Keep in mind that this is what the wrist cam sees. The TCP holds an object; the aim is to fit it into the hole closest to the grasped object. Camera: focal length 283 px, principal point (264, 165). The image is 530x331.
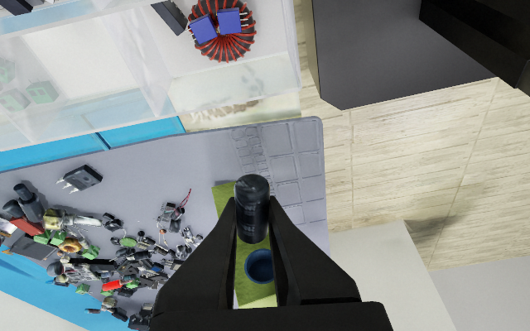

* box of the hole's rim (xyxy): [246, 250, 279, 281]
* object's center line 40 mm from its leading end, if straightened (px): (245, 190)
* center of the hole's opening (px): (262, 265)
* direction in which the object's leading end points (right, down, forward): [-0.02, 0.77, 0.63]
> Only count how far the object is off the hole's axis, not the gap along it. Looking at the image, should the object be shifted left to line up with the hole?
No
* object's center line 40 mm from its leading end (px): (251, 185)
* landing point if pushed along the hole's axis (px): (254, 245)
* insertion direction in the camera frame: [0.05, 0.71, 0.70]
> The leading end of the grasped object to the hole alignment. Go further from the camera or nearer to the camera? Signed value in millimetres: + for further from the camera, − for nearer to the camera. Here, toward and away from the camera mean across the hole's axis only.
-14
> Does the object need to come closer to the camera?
Yes.
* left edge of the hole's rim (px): (246, 268)
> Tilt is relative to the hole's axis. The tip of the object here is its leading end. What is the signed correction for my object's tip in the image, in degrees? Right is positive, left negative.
5°
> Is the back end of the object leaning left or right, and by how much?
Right, 5°
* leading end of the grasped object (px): (252, 232)
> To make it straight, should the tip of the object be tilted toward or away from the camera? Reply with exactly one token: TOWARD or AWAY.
AWAY
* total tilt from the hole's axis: 7°
